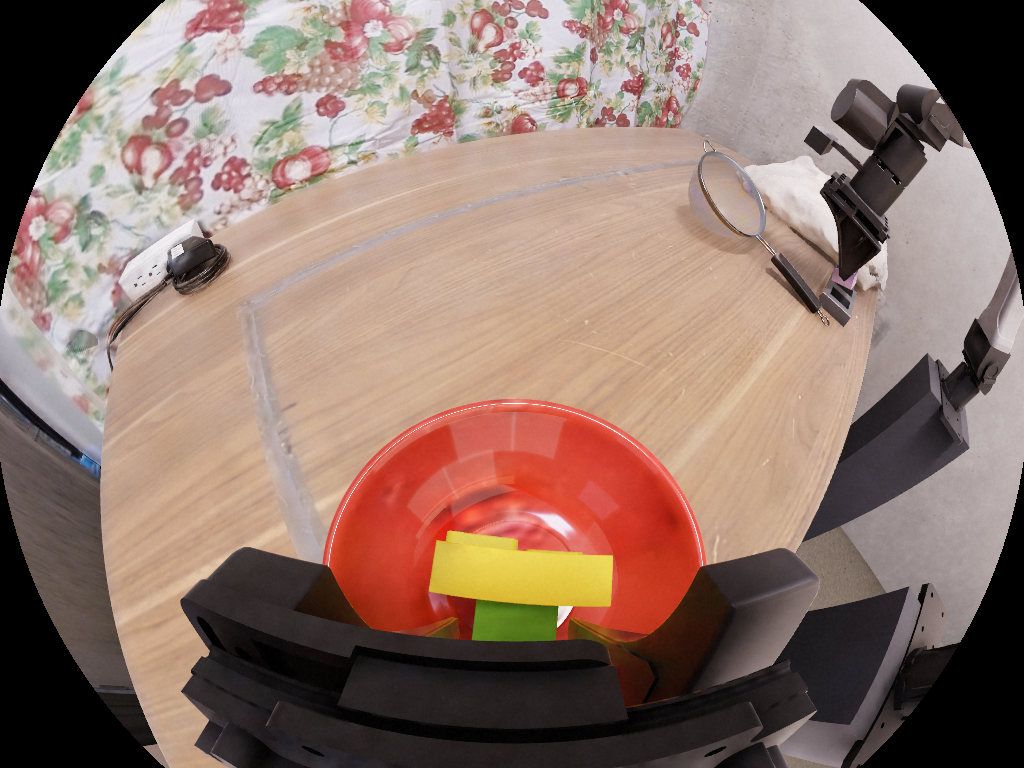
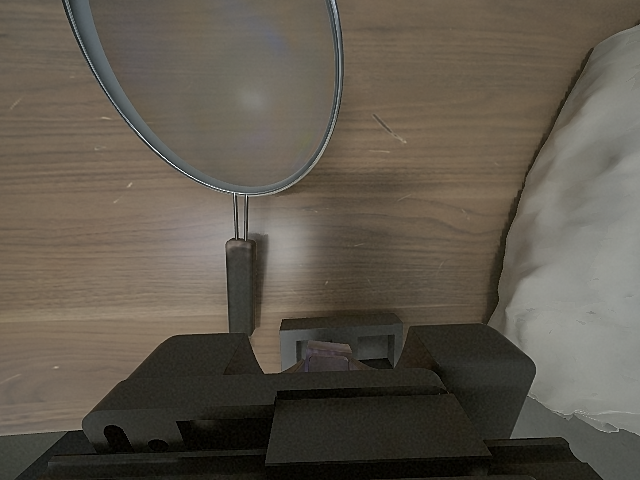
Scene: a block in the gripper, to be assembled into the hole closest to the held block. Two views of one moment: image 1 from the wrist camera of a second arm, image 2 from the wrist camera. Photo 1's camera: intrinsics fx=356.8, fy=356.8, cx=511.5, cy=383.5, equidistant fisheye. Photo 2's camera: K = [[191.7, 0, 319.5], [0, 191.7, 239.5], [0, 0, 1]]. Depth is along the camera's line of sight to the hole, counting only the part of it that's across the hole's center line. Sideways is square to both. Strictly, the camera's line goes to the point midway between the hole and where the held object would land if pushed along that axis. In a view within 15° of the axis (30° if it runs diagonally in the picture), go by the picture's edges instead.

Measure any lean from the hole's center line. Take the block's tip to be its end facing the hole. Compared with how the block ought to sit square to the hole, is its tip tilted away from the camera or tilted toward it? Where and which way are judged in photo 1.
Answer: Away from the camera
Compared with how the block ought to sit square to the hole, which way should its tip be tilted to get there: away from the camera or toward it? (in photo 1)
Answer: Toward it
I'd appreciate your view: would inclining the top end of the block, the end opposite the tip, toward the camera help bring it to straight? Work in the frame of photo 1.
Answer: No
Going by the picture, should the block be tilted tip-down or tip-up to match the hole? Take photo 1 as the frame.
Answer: tip-up
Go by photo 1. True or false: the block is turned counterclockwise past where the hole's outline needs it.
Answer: False
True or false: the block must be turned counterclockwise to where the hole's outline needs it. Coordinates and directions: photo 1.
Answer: True
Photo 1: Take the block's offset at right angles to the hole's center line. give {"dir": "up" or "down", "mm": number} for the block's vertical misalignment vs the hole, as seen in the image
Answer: {"dir": "up", "mm": 9.4}
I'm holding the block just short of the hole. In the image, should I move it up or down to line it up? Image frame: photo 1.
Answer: down
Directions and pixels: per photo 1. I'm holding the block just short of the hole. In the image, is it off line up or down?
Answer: up
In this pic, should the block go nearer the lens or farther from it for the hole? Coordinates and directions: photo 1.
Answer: Nearer
